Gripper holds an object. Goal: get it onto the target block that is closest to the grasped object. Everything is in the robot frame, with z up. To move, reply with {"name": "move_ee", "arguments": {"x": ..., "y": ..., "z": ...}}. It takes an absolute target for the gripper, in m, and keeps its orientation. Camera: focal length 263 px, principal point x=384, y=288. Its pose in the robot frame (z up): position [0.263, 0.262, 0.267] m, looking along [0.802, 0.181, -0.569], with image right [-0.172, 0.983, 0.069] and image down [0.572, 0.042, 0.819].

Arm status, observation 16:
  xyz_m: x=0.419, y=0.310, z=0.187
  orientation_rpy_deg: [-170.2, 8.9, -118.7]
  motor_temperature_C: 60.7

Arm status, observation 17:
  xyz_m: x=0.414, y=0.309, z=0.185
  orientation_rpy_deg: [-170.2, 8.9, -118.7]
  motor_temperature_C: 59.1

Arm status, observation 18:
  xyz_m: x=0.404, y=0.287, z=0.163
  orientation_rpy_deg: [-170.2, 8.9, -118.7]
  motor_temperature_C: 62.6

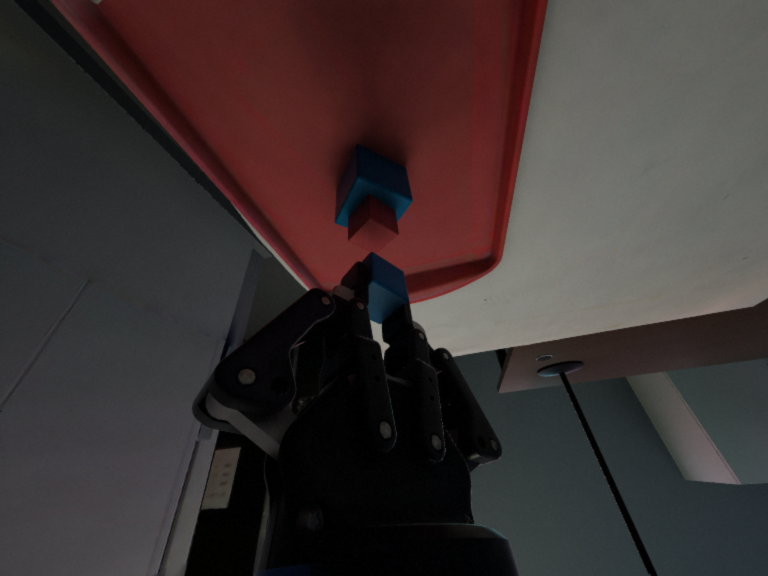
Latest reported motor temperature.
62.6 C

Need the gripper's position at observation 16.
x=0.419, y=0.310, z=0.187

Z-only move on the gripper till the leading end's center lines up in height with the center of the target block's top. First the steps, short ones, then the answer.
Now at x=0.404, y=0.287, z=0.163
Move by x=0.000, y=0.000, z=-0.035
x: 0.404 + 0.000 = 0.404
y: 0.287 + 0.000 = 0.287
z: 0.163 - 0.035 = 0.128
Answer: {"name": "move_ee", "arguments": {"x": 0.404, "y": 0.287, "z": 0.128}}

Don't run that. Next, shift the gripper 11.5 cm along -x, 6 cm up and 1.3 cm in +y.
{"name": "move_ee", "arguments": {"x": 0.289, "y": 0.300, "z": 0.223}}
